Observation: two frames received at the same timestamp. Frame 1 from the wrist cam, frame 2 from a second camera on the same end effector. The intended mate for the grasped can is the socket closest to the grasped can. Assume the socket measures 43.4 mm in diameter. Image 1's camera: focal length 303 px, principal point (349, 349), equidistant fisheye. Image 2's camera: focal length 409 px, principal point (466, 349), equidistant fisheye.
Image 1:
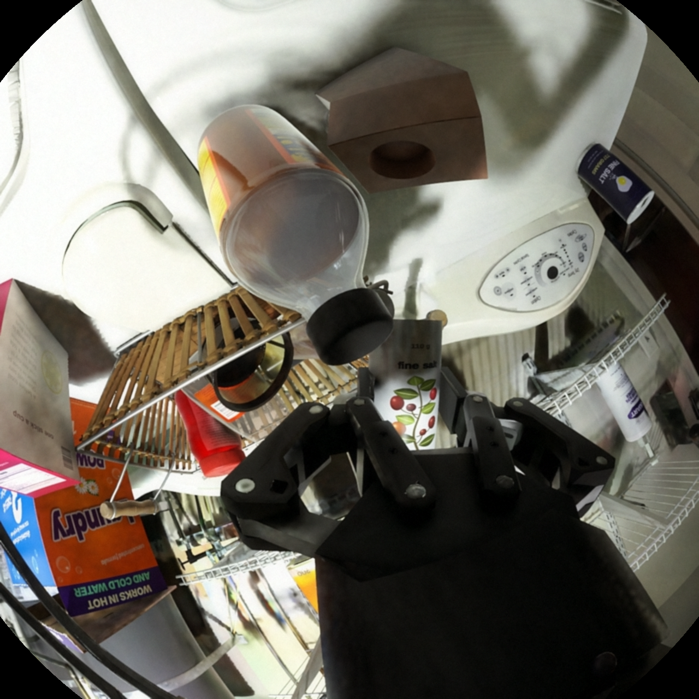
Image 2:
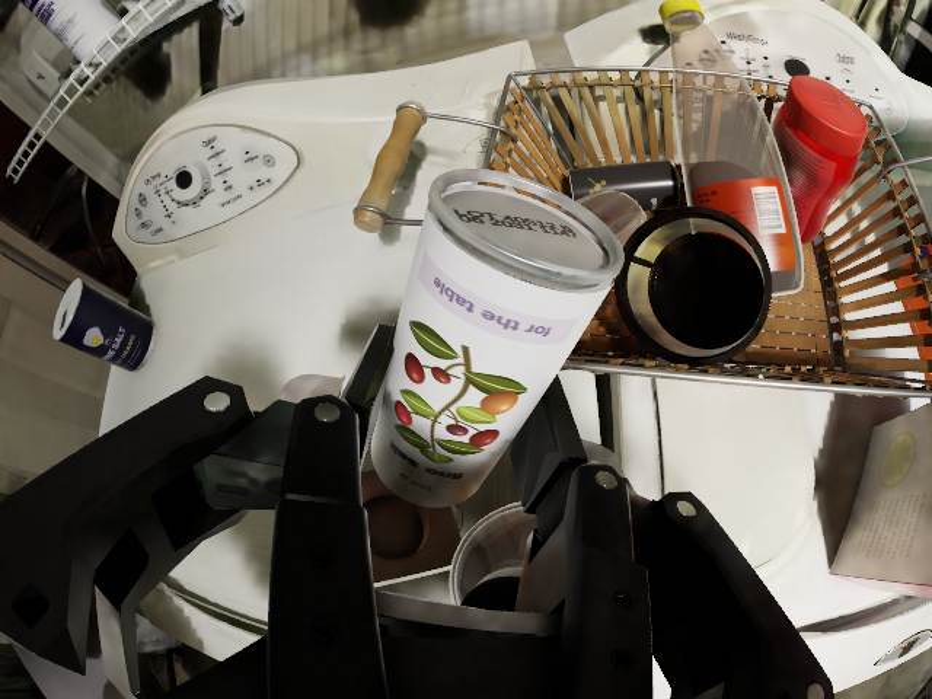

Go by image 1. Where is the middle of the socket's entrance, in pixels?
(401, 161)
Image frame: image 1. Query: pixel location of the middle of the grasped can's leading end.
(405, 319)
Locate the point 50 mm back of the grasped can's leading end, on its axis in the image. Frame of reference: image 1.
(402, 407)
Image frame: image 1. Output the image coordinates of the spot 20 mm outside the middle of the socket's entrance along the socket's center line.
(403, 186)
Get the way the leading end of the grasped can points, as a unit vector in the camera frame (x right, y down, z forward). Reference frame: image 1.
[0.01, -0.99, -0.10]
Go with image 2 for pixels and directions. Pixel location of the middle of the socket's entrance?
(391, 522)
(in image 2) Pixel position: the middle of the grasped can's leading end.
(430, 453)
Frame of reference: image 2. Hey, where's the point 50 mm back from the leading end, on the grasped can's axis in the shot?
(474, 351)
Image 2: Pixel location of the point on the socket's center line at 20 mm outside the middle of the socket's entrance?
(396, 514)
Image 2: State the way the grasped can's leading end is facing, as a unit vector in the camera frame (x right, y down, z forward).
[-0.28, 0.69, 0.66]
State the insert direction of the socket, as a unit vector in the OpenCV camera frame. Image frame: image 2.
[-0.28, 0.60, 0.75]
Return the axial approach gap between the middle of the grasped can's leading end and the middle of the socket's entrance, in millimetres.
103 mm
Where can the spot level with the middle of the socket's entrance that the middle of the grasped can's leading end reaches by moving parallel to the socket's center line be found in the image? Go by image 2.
(392, 522)
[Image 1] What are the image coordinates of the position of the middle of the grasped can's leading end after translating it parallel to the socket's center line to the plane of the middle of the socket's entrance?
(401, 161)
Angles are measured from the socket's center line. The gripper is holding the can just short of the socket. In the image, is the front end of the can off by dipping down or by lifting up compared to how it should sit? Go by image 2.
down
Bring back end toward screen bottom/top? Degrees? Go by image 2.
Toward screen bottom, 7°
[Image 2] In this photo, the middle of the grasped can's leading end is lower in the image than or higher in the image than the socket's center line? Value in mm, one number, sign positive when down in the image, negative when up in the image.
0
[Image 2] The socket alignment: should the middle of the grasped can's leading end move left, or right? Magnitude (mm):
Left, 1 mm
